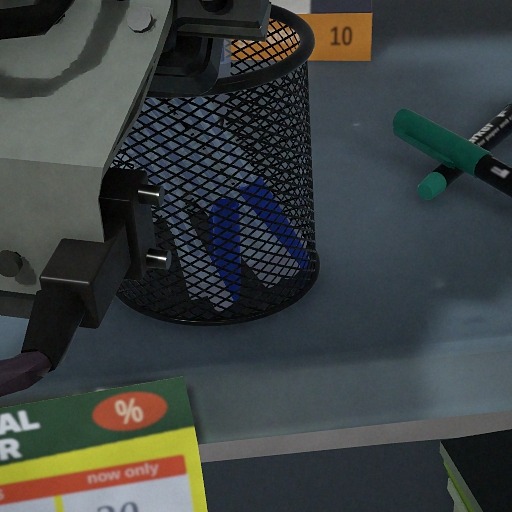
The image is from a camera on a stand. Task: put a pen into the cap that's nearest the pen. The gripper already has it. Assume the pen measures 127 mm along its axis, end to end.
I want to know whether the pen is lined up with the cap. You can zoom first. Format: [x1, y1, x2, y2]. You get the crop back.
[130, 10, 370, 250]
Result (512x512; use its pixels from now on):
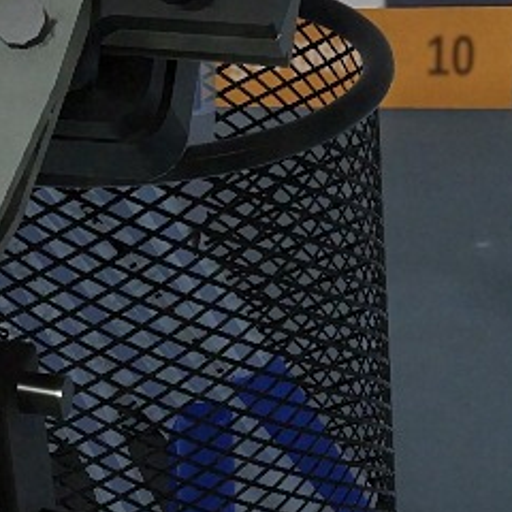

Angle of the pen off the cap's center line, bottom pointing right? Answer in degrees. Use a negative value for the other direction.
-1

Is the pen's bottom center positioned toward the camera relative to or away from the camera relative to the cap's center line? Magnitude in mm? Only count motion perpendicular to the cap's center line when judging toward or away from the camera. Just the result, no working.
away, 5.4 mm

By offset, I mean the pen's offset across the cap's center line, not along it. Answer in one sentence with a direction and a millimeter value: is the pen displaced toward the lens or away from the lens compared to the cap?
It is displaced 5.4 mm away from the lens.

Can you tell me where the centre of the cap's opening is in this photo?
(204, 413)

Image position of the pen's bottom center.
(195, 255)

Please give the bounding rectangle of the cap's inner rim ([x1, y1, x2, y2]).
[182, 403, 226, 424]

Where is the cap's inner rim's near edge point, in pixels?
(204, 424)

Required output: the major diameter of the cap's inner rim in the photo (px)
45 px

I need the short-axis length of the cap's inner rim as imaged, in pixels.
21 px

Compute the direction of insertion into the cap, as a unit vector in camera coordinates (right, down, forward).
[0.02, 0.86, 0.51]

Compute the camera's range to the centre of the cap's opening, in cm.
40.3 cm

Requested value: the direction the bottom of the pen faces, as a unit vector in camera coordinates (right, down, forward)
[0.00, 0.87, 0.49]

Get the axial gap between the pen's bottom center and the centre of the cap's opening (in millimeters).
26.3 mm

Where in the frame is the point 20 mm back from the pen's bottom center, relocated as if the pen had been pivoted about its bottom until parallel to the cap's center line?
(191, 138)

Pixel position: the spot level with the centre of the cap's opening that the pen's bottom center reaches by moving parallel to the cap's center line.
(201, 398)
